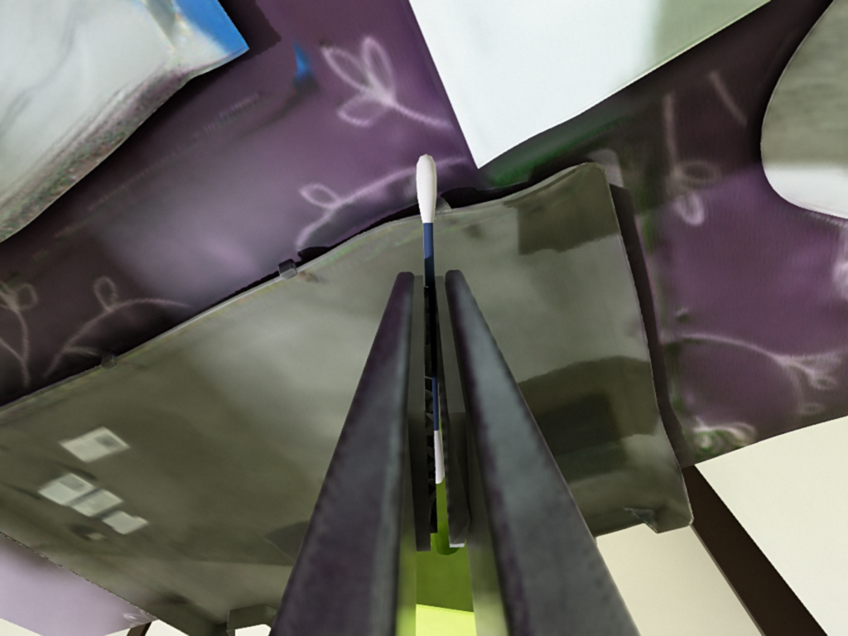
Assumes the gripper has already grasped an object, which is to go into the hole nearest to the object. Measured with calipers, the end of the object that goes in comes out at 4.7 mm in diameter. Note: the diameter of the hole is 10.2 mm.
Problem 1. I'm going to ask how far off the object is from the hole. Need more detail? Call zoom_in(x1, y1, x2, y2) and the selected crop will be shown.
zoom_in(330, 380, 580, 630)
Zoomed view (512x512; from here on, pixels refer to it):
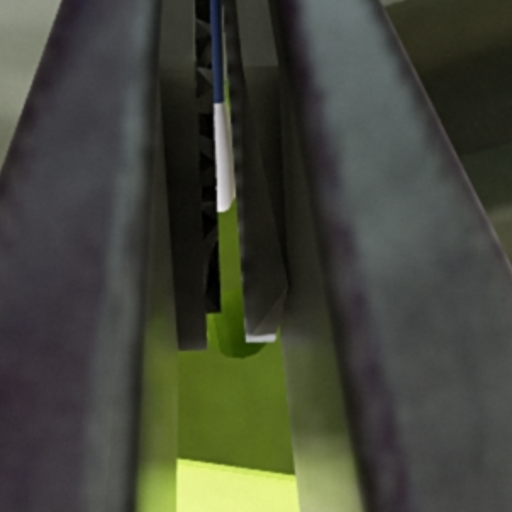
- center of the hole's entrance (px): [239, 322]
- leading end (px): [219, 210]
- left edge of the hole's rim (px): [205, 328]
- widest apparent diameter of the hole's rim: 71 px
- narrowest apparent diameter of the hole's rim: 67 px
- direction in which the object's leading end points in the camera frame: [0.04, 0.99, 0.16]
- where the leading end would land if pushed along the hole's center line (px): [240, 337]
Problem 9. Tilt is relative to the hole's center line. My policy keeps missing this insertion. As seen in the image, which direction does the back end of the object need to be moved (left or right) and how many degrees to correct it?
Left, 7 degrees
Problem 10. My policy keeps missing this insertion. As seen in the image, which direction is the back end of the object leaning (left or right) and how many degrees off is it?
Right, 7 degrees
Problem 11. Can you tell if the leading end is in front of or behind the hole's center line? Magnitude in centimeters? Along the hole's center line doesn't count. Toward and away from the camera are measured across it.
0.2 cm in front
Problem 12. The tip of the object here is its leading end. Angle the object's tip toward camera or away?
away
